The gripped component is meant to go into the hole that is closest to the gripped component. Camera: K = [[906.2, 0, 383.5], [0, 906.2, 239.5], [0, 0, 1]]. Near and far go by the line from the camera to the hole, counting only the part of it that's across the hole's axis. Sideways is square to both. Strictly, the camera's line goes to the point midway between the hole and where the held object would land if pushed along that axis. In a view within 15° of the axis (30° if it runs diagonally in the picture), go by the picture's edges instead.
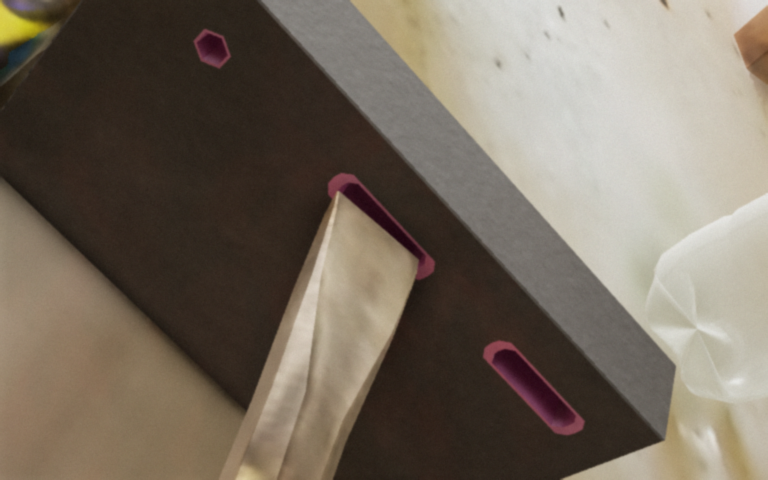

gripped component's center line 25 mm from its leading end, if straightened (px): (332, 296)
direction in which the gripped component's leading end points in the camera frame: [0.25, -0.64, 0.73]
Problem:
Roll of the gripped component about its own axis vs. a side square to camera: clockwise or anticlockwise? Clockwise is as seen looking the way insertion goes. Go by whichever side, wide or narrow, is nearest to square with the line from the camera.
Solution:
clockwise
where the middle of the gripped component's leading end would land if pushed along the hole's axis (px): (384, 217)
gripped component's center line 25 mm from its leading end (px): (345, 308)
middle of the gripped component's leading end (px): (378, 226)
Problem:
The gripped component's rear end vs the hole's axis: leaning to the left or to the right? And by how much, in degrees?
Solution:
8 degrees right
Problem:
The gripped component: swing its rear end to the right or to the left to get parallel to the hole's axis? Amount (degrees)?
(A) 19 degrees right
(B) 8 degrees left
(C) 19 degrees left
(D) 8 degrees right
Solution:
B
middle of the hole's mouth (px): (381, 227)
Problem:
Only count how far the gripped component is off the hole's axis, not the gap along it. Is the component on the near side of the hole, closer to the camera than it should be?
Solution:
Yes
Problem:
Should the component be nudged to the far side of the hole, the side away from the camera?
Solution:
Yes
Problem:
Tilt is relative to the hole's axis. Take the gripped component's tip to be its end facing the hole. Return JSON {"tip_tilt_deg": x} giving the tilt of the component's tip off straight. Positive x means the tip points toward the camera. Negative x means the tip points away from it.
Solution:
{"tip_tilt_deg": 3}
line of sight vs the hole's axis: 39 degrees
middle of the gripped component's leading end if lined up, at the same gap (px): (374, 237)
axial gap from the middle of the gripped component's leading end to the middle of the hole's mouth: 3.8 mm
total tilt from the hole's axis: 8 degrees
